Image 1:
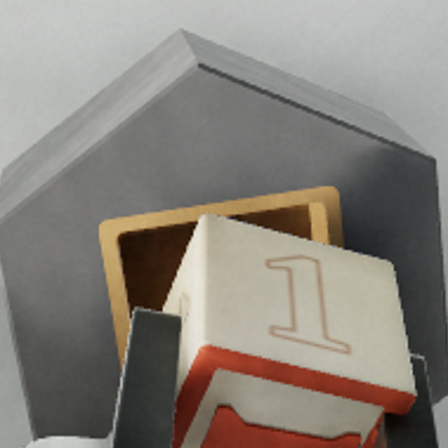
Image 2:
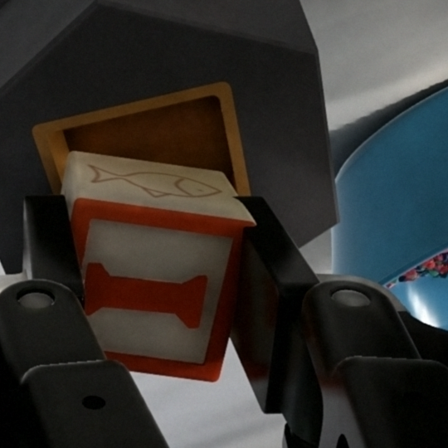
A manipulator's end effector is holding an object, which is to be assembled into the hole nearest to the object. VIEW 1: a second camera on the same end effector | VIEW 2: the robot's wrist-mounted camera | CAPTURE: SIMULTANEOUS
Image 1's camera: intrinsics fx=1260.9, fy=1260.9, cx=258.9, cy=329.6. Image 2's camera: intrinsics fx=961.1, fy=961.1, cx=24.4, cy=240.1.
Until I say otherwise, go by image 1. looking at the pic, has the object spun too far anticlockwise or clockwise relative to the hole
clockwise
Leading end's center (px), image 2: (132, 233)
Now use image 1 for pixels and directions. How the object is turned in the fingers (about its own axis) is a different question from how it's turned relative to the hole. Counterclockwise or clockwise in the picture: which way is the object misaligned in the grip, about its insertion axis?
clockwise
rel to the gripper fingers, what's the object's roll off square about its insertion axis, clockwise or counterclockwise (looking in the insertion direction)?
clockwise
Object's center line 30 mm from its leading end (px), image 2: (148, 291)
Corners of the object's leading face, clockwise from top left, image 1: (200, 207), (395, 259), (323, 395), (143, 353)
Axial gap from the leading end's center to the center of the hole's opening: 9.7 mm
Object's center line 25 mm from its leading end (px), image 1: (271, 423)
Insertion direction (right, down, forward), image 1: [-0.13, -0.36, 0.92]
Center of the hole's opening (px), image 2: (148, 182)
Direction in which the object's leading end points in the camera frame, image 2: [0.01, -0.33, 0.94]
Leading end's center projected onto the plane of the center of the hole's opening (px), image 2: (130, 202)
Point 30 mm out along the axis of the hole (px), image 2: (156, 284)
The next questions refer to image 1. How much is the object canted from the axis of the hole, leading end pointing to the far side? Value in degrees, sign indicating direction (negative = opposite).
-18
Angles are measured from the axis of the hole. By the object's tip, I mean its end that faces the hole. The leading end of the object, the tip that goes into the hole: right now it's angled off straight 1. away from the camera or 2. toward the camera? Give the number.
2
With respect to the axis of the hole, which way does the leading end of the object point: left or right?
Right
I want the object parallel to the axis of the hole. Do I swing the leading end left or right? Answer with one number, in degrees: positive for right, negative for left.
-11
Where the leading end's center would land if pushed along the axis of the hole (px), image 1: (257, 287)
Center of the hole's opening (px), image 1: (232, 315)
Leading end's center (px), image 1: (265, 307)
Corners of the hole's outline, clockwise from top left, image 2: (43, 133), (218, 93), (246, 228), (87, 259)
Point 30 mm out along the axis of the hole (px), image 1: (256, 389)
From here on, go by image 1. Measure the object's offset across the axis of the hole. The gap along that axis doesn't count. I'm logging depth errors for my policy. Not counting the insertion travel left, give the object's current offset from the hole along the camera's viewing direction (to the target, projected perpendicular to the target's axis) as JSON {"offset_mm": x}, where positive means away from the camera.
{"offset_mm": -3.1}
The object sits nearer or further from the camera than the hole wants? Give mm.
Nearer, 3.1 mm.
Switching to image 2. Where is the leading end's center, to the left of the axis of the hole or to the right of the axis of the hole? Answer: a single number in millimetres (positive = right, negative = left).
-3.9
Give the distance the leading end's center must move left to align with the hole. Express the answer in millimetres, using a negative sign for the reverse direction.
-3.9
